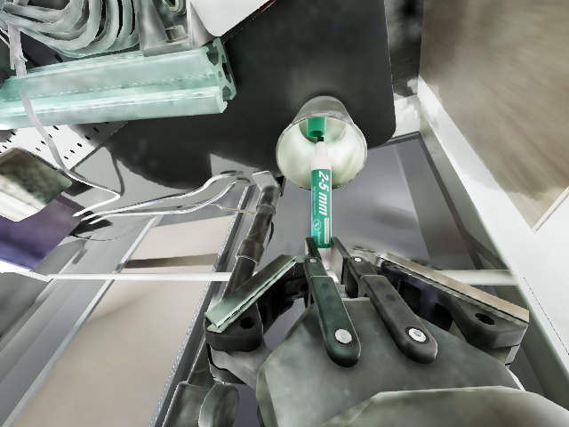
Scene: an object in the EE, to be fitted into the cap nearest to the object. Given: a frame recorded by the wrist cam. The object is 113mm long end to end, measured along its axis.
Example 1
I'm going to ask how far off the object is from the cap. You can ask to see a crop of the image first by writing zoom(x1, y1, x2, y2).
zoom(260, 90, 360, 190)
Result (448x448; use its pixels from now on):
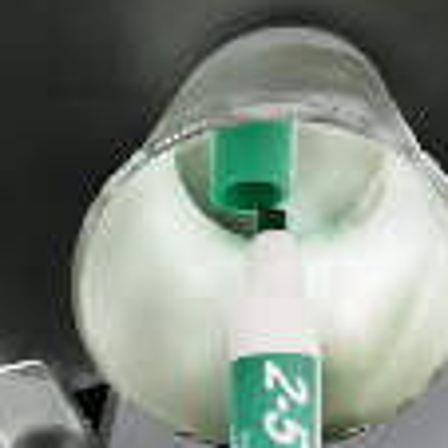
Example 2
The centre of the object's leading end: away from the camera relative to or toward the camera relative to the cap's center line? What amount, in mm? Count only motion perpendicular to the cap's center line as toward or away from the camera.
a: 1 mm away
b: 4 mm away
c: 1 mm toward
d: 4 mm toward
d
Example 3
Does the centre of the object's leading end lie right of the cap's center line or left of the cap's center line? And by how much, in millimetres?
4 mm right
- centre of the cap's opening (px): [250, 195]
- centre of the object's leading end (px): [270, 204]
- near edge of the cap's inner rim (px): [250, 179]
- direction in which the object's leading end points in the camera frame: [0.00, -1.00, 0.02]
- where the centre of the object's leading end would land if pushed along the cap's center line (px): [270, 184]
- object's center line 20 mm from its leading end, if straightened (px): [268, 304]
